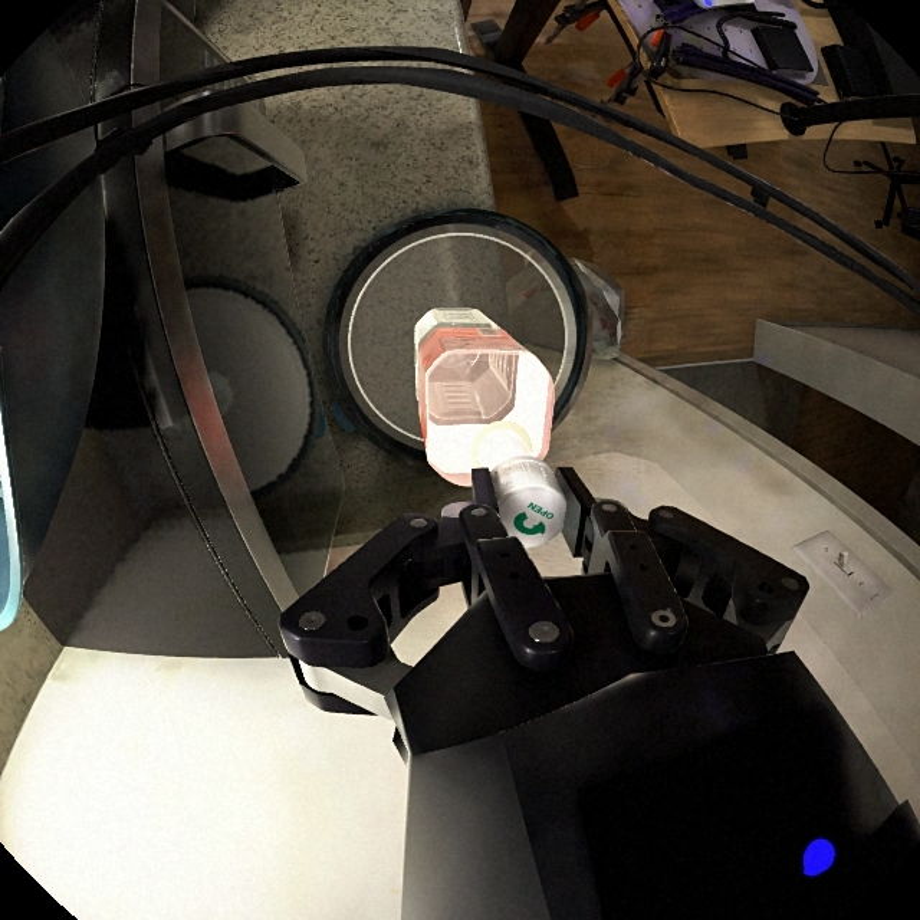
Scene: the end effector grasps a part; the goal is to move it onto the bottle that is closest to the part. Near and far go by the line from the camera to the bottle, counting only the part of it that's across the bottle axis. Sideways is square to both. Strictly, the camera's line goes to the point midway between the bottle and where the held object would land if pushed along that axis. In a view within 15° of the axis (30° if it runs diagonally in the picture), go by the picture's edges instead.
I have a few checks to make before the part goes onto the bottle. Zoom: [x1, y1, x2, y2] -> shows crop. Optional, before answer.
[440, 410, 590, 560]
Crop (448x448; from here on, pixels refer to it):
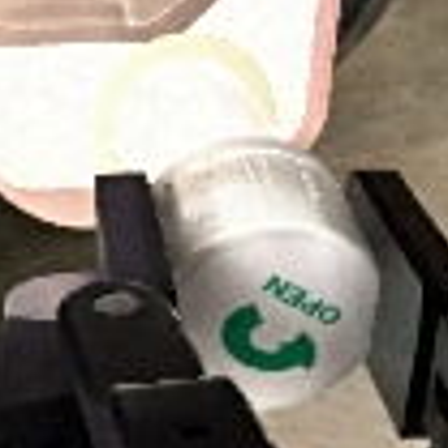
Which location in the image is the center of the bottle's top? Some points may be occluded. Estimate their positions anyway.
(214, 181)
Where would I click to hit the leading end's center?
(238, 231)
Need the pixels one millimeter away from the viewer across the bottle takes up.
5.4
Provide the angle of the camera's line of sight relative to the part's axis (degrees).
32°
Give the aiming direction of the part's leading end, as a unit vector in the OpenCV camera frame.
[-0.03, -0.45, 0.89]
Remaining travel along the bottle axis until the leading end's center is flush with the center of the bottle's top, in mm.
20 mm
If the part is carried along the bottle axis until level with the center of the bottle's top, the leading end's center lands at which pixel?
(207, 165)
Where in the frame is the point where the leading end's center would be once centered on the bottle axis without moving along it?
(245, 247)
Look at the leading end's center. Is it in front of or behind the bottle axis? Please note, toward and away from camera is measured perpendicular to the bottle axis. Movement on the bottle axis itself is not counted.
In front
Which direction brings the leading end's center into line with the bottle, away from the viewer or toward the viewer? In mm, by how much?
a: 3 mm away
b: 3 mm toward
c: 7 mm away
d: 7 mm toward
a
